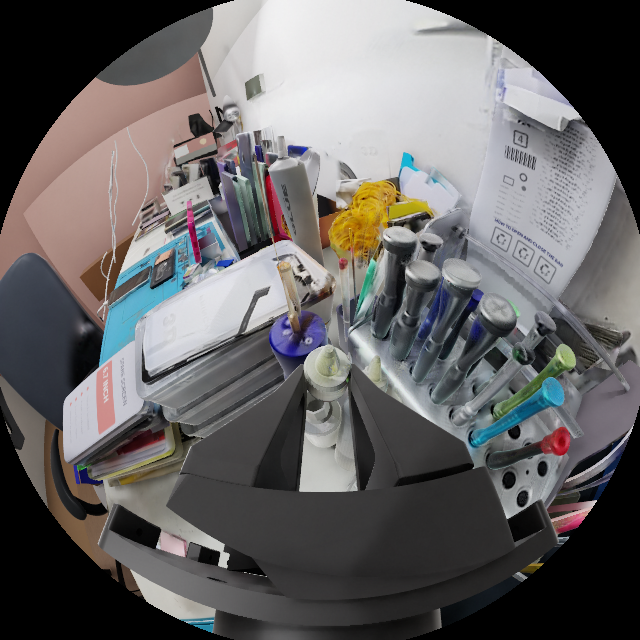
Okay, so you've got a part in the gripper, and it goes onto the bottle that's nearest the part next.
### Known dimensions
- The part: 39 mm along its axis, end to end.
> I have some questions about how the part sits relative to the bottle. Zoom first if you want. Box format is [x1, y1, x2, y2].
[280, 310, 390, 420]
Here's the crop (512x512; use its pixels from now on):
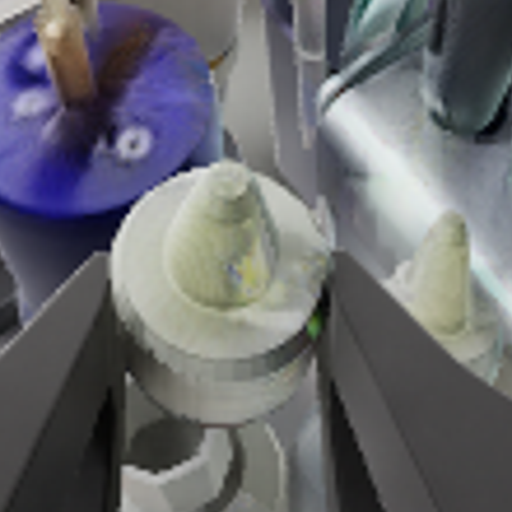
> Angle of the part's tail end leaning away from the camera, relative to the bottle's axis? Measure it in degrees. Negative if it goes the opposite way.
-5
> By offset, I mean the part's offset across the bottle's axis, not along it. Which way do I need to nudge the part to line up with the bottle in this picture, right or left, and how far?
Left, 10.9 mm
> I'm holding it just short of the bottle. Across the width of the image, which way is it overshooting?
To the right.
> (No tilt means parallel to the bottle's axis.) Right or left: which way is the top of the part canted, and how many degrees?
Right, 4 degrees
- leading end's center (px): (216,335)
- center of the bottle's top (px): (154,422)
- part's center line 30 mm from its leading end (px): (218,222)
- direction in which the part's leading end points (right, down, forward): [0.02, 0.58, 0.81]
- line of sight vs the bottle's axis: 21°
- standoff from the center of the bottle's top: 25.3 mm
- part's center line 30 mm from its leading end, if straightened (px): (185,204)
